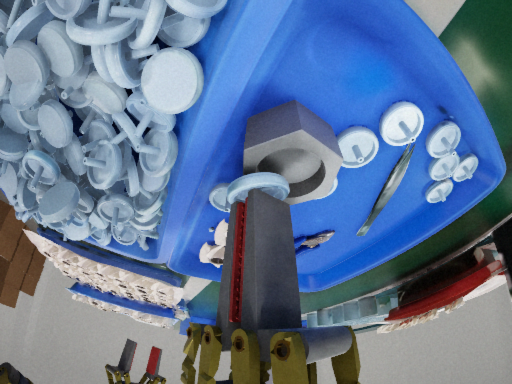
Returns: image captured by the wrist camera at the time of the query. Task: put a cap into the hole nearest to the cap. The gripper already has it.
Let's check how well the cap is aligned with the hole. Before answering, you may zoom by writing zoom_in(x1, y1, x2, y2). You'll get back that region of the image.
zoom_in(180, 70, 400, 290)
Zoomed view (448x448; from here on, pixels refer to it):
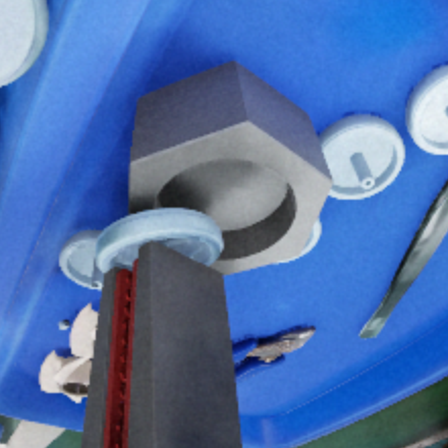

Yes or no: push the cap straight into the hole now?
No. Tilt the cap's tail end 8° left and 17° towards the camera, pivoting on its leading end. Shift the cap 18 mm right. Then push it straight in.
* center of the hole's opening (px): (225, 215)
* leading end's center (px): (157, 236)
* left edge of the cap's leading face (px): (98, 246)
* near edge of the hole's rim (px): (228, 158)
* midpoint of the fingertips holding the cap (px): (163, 285)
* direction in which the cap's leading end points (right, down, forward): [-0.13, -0.91, 0.39]
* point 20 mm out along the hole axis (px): (230, 277)
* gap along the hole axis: 5 mm
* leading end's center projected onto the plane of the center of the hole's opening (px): (157, 221)
